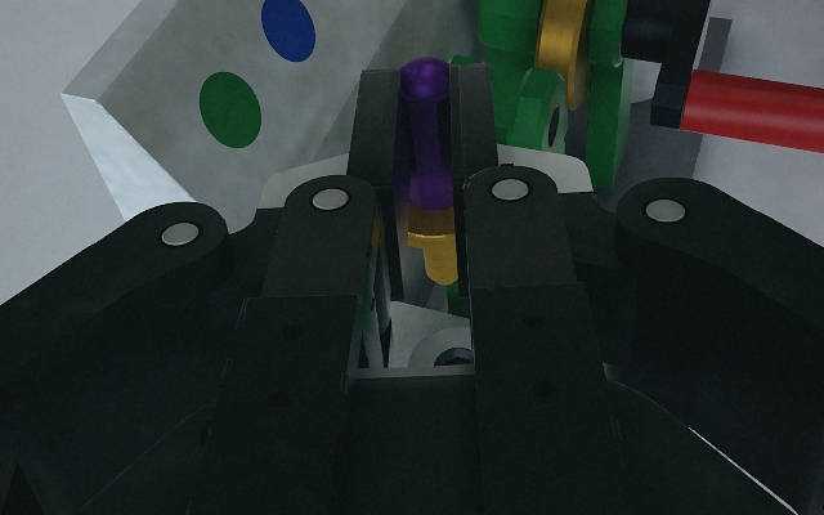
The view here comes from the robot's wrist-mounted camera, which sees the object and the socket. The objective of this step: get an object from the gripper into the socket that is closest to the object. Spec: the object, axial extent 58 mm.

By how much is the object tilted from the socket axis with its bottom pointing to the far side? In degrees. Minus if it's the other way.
1

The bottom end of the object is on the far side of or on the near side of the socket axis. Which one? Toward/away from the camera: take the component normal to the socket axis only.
Near side

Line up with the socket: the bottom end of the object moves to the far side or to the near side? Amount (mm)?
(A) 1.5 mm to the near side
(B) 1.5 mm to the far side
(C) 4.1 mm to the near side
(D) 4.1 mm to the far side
D

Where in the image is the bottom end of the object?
[445, 276]

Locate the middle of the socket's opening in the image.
[458, 368]

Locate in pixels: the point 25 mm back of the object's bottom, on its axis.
[437, 198]

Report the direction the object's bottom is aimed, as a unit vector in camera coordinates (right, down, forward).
[0.09, 0.61, 0.78]

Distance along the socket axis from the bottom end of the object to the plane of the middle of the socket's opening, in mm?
43.1 mm

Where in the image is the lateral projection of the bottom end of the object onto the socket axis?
[446, 261]

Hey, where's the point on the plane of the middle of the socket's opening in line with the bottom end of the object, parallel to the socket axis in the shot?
[457, 382]

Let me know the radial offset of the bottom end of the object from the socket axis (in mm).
4.1
